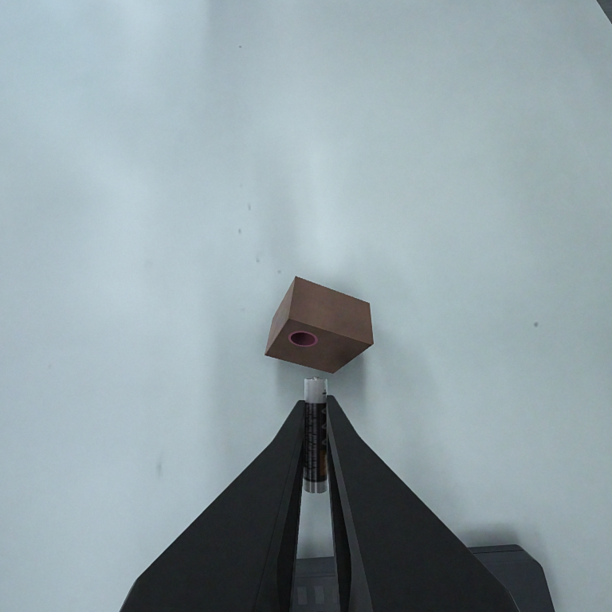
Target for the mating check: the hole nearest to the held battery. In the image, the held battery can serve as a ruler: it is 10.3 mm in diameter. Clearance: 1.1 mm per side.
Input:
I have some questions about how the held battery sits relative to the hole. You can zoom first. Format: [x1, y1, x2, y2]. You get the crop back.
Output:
[230, 330, 390, 490]
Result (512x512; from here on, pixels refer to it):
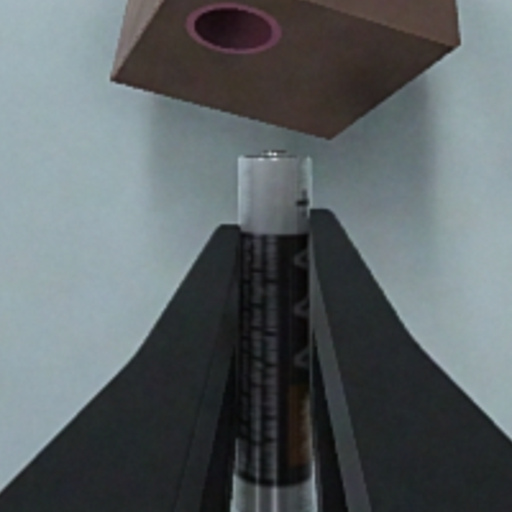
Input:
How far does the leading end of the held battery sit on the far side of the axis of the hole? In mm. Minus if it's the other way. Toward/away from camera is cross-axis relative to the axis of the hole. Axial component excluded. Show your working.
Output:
Leading end at (274,150), hole at (233,29)
Gap along the axis ≈ 18.1 mm
Pushed straight in, it lands at (282,41)
Its miss has a component of 7.0 px farther from the camera
Scale that way ≈ 3.27 px/mm
Offset = 7.0 / 3.27 = 2.1 mm
Answer: 2.1
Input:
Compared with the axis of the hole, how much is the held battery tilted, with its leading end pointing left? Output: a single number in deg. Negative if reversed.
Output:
5
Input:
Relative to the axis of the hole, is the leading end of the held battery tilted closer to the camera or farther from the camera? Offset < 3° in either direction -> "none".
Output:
closer
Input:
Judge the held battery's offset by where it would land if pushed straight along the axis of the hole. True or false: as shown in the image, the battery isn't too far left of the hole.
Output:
True
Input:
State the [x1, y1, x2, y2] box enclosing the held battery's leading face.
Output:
[238, 150, 310, 151]
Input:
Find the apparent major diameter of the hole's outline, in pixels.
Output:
79
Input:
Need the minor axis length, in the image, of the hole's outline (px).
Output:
41
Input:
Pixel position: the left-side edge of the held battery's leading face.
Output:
(238,150)
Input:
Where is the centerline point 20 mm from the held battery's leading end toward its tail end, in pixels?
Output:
(274,303)
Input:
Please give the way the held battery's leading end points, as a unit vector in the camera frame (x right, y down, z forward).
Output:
[0.01, -0.96, 0.27]
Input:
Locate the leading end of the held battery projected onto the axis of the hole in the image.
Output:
(220,139)
